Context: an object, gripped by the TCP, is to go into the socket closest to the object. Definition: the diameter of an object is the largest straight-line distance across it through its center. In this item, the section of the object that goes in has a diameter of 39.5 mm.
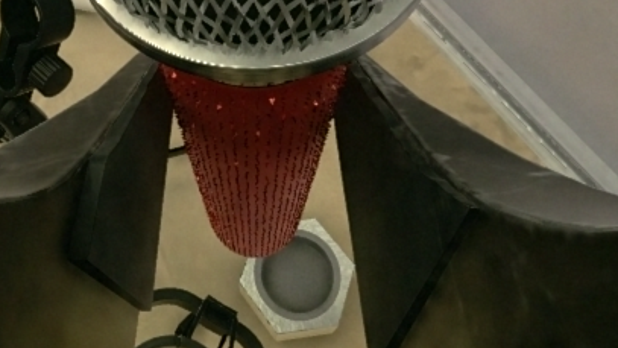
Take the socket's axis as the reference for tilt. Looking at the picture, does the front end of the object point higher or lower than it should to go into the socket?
higher
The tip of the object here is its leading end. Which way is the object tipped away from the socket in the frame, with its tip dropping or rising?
rising
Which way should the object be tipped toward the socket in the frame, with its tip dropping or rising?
dropping
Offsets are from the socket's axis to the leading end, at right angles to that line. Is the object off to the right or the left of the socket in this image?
The left
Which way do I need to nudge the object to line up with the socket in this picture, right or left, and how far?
Right, 24.5 mm
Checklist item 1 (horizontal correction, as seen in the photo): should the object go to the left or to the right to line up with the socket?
Right
